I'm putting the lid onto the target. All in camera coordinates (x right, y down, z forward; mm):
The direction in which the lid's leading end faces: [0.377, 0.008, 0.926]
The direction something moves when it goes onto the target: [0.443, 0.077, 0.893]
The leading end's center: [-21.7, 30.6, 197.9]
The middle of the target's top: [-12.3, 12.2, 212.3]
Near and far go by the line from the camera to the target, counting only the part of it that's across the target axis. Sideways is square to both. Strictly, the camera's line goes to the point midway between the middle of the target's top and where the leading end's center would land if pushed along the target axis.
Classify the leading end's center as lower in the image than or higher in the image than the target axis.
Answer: lower
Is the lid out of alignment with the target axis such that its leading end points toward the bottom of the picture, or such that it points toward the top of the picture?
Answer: up
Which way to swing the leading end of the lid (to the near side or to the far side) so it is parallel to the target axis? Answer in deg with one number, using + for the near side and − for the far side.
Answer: 4
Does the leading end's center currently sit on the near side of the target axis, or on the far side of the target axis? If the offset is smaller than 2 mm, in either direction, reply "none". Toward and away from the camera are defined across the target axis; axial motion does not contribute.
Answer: far side
